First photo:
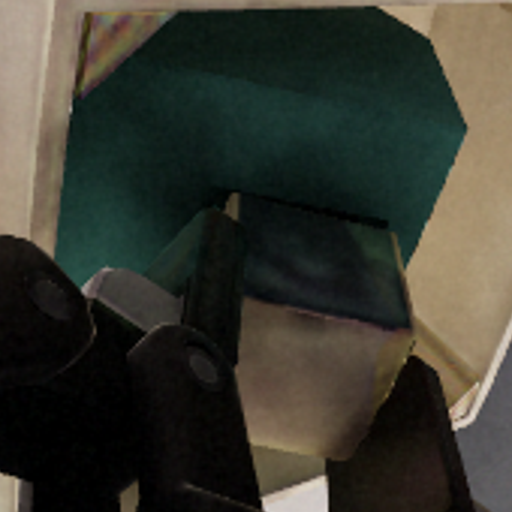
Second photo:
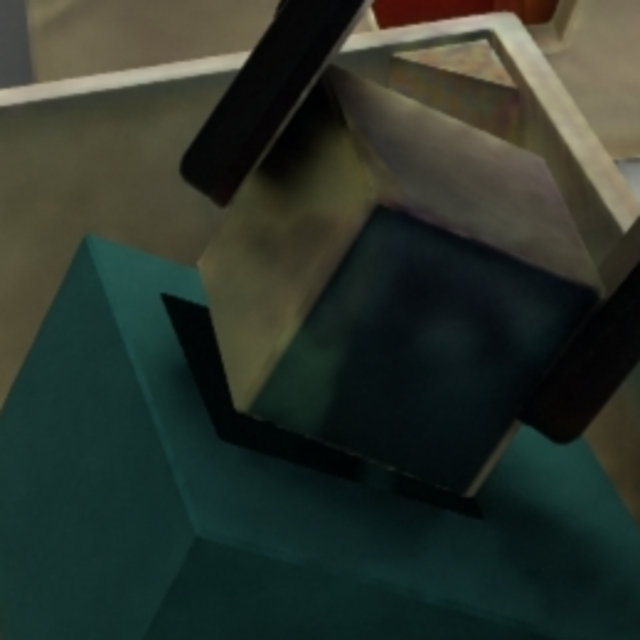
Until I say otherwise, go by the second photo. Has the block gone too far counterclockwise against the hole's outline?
No

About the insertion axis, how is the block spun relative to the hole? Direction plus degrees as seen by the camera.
CW 2°

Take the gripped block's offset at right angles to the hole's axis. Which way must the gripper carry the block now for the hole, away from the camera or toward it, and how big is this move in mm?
Away from the camera, 3.1 mm.

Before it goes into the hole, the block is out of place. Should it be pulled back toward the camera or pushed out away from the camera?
Pushed out

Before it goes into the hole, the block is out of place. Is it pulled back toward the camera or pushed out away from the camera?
Pulled back

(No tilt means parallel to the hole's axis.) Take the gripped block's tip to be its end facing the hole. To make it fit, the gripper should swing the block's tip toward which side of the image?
Right

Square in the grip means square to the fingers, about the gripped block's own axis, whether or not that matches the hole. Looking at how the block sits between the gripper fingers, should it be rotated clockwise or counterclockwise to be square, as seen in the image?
Clockwise

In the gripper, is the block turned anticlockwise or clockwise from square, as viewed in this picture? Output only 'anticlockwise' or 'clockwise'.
anticlockwise

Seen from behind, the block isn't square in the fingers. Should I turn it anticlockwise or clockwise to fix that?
clockwise

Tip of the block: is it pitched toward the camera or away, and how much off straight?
Away, 3°
